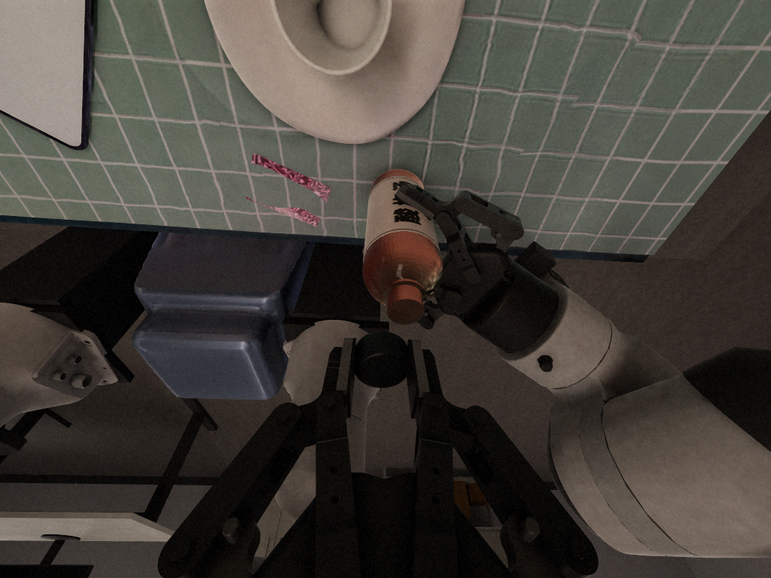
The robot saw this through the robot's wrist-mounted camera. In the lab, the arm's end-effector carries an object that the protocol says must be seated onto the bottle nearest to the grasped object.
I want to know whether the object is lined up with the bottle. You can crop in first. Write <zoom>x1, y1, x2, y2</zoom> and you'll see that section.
<zoom>310, 270, 460, 420</zoom>
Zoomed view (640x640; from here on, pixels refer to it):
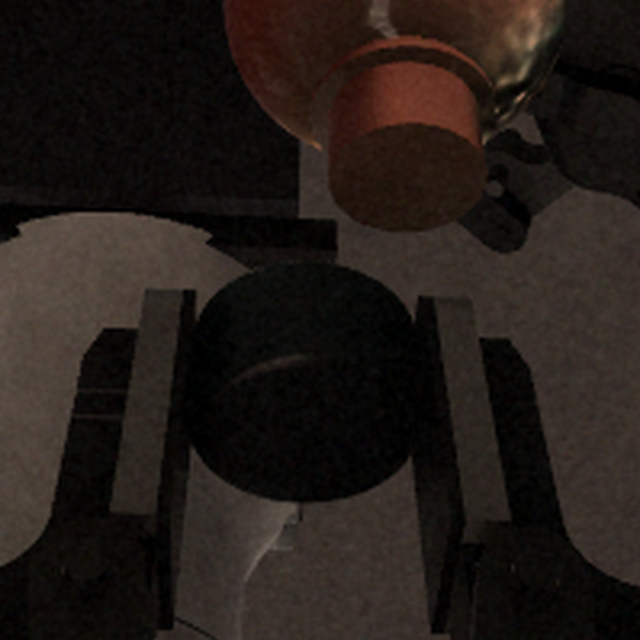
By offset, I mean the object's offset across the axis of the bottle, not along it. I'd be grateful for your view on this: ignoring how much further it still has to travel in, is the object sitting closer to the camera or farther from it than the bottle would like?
closer
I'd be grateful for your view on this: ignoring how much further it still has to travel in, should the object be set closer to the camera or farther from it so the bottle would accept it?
farther
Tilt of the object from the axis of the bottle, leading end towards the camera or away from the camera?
away
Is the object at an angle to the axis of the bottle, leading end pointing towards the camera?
no
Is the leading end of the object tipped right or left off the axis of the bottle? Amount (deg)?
0°
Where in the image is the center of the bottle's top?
[408, 180]
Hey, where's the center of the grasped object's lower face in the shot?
[305, 340]
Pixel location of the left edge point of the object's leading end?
[195, 344]
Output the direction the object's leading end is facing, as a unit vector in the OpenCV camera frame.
[-0.01, -0.58, 0.82]
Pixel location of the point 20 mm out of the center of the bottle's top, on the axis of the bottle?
[415, 280]
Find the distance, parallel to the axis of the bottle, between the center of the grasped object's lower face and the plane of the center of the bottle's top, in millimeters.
31.3 mm
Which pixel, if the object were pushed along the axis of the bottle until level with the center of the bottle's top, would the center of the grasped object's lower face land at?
[306, 177]
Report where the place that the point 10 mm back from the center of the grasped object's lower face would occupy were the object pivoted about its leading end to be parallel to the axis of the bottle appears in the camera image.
[304, 402]
